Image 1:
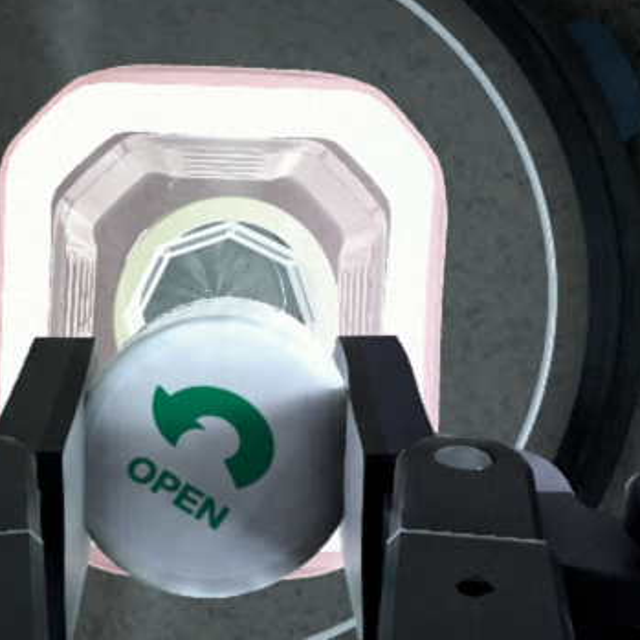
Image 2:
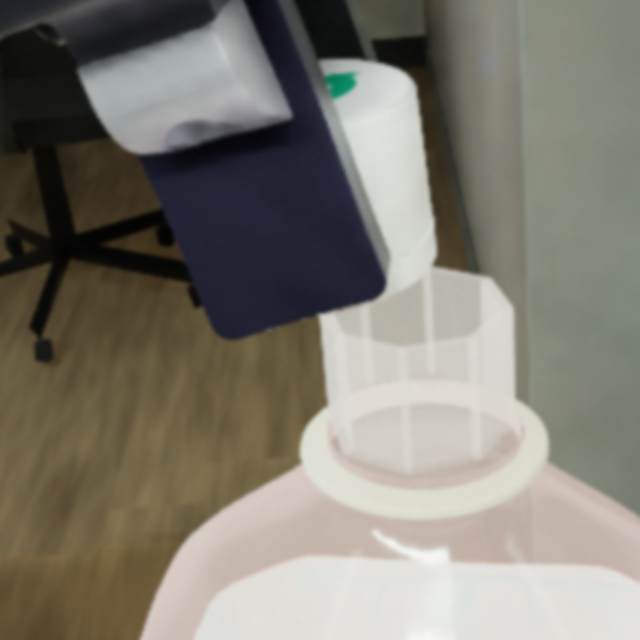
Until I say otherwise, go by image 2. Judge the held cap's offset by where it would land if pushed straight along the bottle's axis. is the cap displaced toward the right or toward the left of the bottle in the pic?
toward the left
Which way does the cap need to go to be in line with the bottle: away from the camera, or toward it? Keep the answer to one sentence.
It needs to go toward the camera.
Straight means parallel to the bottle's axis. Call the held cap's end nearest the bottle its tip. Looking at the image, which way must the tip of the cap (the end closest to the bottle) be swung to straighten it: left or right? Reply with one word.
left
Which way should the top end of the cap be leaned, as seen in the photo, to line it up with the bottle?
Right
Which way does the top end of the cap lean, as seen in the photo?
Left
